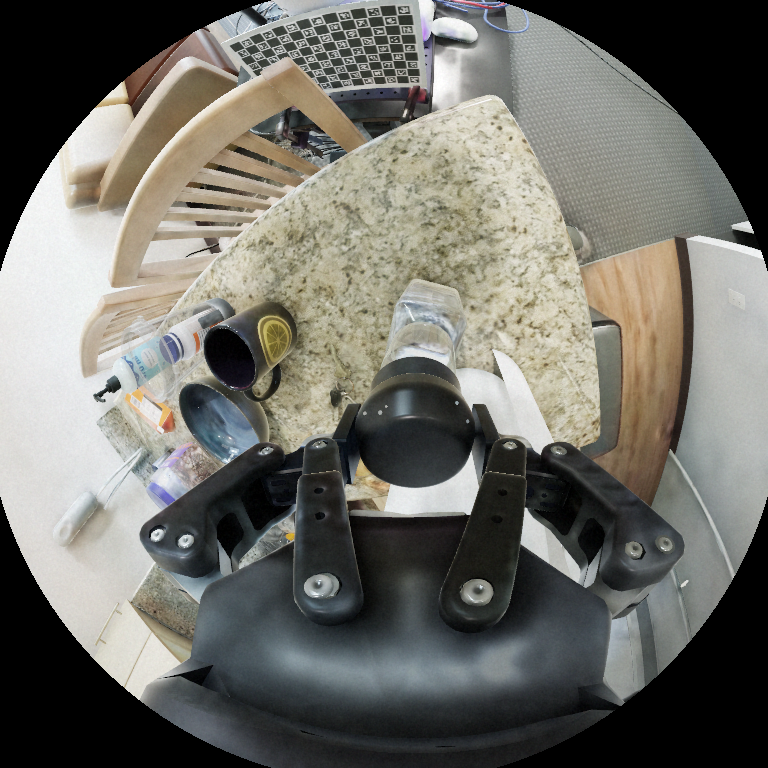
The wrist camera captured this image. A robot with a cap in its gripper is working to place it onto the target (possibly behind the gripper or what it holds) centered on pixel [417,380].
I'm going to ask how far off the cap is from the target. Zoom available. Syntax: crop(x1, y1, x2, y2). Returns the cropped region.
crop(320, 290, 520, 490)
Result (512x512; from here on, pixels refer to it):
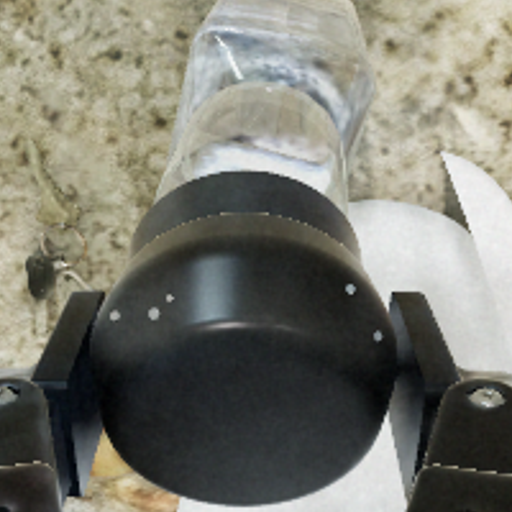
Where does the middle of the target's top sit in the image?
(248,231)
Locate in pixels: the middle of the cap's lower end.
(244,273)
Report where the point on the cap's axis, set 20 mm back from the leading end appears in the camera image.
(243,340)
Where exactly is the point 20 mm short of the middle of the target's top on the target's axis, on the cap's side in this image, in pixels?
(239,281)
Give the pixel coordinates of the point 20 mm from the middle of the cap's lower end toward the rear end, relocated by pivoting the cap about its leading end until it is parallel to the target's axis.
(233,334)
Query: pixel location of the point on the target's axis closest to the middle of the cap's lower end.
(240,271)
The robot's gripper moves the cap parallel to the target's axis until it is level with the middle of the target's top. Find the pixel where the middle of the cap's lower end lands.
(251,233)
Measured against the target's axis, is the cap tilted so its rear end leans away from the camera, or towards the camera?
away
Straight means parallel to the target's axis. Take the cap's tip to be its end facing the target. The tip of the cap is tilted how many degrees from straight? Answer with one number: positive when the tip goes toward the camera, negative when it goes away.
+3°
